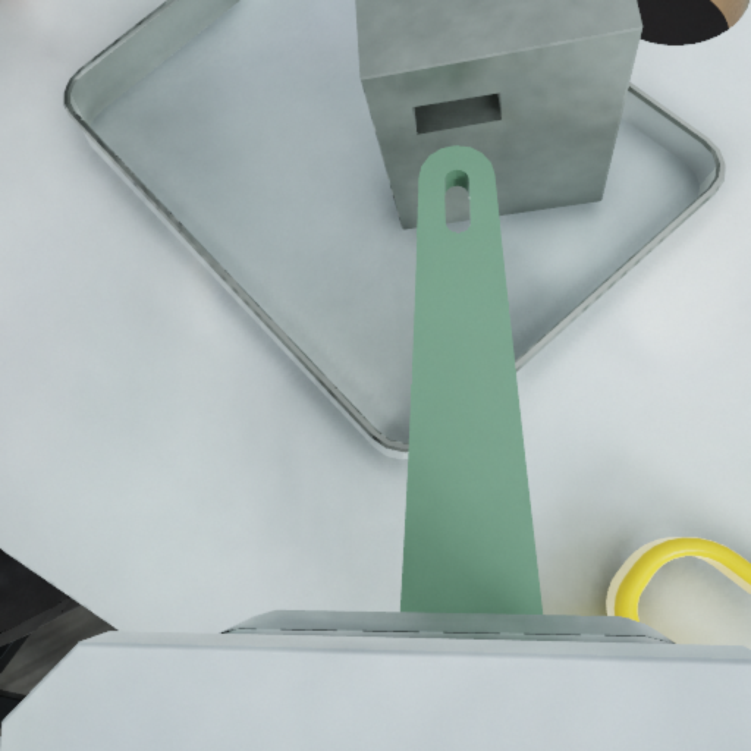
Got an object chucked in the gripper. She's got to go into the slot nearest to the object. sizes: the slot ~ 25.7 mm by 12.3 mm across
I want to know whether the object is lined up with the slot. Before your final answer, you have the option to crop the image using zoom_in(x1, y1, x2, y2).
zoom_in(210, 0, 650, 440)
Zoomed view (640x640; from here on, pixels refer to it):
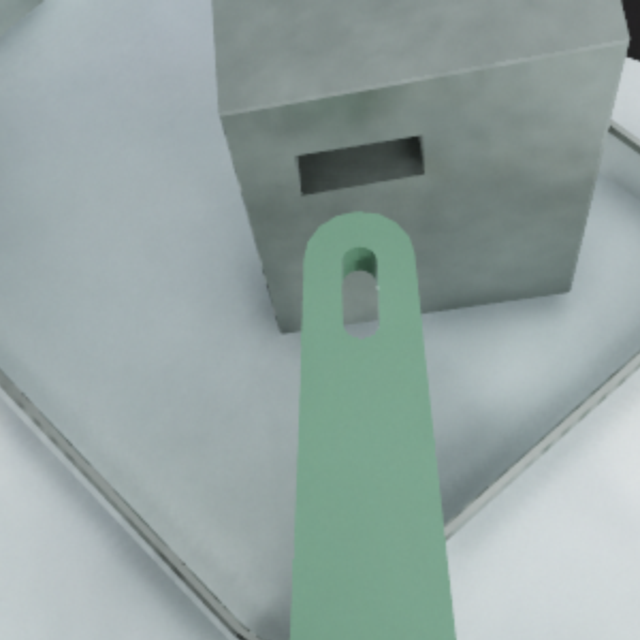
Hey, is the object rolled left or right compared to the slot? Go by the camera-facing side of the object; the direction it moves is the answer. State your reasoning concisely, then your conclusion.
Across its leading end, its midline runs from [330, 225] to [384, 222]
Matched to the slot, that would run from [330, 227] to [384, 221]
So it's rolled about 4° right
Answer: right
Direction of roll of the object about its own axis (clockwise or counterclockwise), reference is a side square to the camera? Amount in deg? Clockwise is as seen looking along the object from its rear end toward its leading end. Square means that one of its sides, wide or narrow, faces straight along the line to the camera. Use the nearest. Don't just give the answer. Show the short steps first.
Across its leading end, its midline runs from [330, 225] to [384, 222]
Square to the camera, that would run from [330, 226] to [384, 222]
So it's rolled about 2° clockwise
Answer: 2° clockwise
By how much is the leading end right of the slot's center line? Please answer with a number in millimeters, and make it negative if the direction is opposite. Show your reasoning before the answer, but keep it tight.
Leading end at [357, 224], slot at [360, 166]
Gap along the axis ≈ 15.1 mm
Pushed straight in, it lands at [350, 161]
Its miss has a component of 9.4 px left
Scale that way ≈ 5.01 px/mm
Offset = 9.4 / 5.01 = 1.9 mm
Answer: -1.9
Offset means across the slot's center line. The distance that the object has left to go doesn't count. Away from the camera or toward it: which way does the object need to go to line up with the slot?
away
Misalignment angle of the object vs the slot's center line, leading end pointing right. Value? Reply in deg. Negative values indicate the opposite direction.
4
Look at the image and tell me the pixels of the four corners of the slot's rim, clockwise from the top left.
[293, 156], [424, 134], [424, 175], [301, 195]
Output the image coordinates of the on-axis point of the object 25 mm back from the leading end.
[361, 335]
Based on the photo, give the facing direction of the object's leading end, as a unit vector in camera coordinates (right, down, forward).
[0.01, -0.94, 0.33]
